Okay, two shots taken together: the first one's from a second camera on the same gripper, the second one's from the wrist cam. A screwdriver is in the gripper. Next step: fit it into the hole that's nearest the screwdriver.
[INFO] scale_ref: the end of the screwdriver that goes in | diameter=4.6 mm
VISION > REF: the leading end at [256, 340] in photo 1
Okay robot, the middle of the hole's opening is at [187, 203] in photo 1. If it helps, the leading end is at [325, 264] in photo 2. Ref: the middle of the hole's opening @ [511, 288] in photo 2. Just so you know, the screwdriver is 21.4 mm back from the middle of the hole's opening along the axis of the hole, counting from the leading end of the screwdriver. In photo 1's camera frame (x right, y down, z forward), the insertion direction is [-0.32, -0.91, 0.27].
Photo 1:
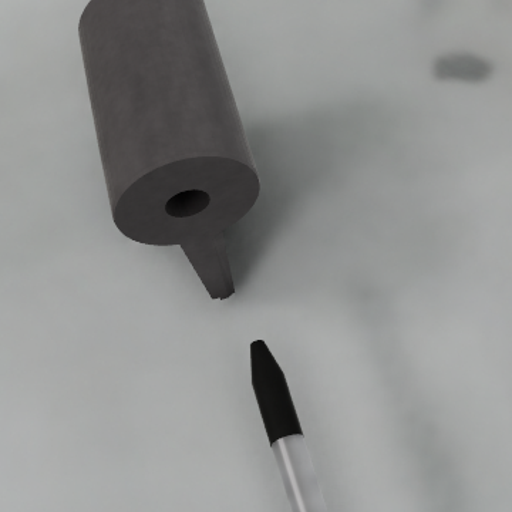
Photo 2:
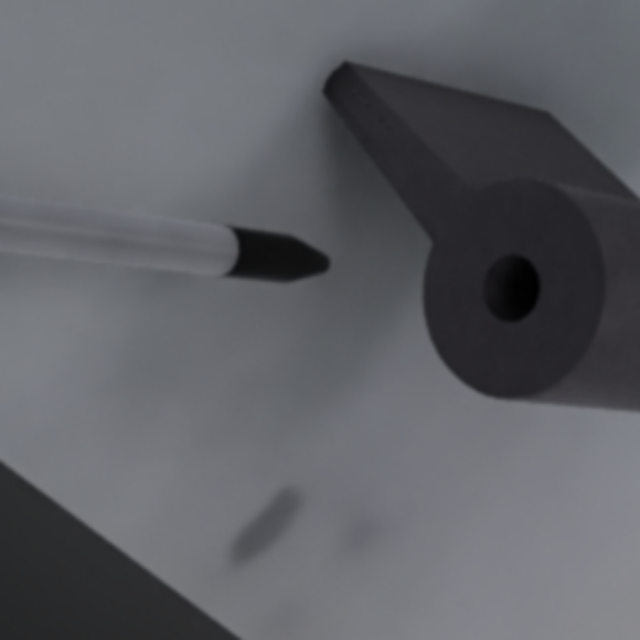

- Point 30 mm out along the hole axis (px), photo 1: [240, 395]
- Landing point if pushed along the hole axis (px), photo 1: [218, 212]
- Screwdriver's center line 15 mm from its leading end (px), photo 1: [287, 441]
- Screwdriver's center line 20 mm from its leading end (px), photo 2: [181, 245]
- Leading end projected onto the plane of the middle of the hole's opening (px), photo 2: [460, 284]
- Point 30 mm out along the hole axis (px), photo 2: [317, 259]
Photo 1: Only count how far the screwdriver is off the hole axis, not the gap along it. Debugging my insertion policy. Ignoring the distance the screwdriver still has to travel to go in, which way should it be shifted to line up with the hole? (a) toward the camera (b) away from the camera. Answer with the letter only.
a
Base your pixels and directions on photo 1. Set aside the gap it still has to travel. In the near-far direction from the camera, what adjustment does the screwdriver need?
Move it nearer the camera.
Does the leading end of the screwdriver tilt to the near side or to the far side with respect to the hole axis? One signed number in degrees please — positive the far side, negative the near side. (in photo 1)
1
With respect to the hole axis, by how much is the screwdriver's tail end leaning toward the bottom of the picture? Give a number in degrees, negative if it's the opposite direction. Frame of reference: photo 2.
1
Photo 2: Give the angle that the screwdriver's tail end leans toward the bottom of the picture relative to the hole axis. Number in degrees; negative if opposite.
1
